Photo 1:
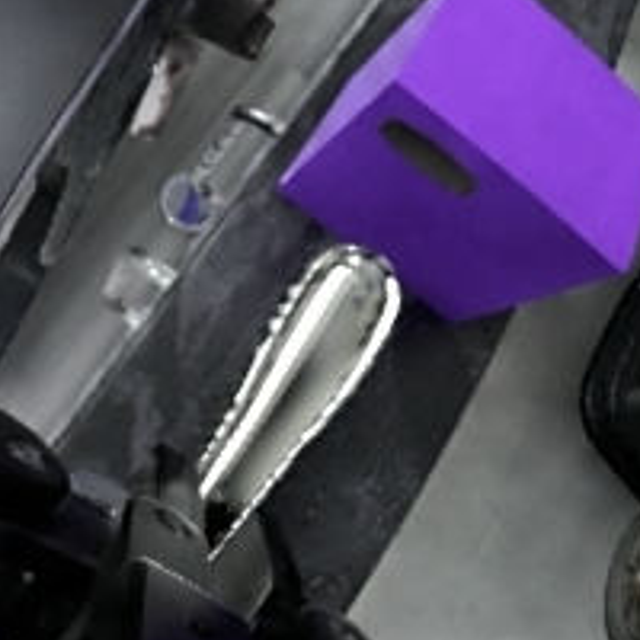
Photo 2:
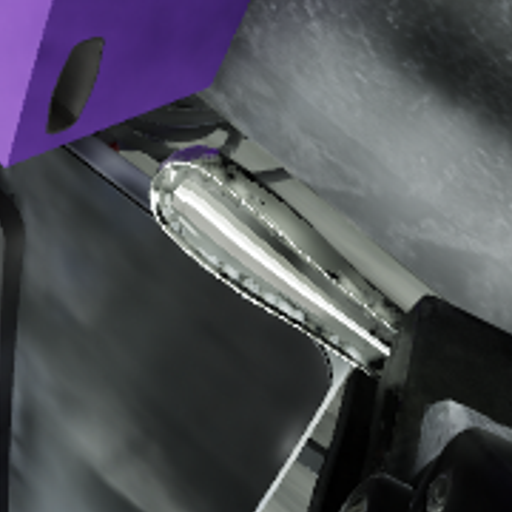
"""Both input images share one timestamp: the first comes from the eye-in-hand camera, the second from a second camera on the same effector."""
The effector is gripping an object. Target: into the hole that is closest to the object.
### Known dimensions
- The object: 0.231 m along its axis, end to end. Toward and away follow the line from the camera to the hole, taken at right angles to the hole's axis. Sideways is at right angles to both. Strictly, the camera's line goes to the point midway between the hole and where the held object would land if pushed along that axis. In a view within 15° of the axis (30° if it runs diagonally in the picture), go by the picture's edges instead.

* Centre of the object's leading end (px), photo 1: (374, 255)
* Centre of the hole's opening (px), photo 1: (428, 157)
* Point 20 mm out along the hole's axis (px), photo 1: (385, 233)
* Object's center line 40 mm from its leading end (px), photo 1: (255, 437)
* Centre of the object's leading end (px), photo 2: (161, 168)
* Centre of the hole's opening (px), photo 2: (74, 87)
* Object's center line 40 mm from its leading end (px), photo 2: (336, 306)
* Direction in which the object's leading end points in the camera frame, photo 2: [-0.77, -0.57, 0.29]
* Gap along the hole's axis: 25.3 mm
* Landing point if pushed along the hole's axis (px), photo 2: (73, 87)
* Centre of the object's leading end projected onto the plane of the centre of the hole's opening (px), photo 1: (430, 157)
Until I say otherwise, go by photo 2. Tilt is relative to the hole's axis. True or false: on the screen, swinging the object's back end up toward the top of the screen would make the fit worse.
True
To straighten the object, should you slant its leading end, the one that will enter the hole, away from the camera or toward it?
away
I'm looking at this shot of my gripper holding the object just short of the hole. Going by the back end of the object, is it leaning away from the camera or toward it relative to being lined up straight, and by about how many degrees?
Away from the camera, 3°
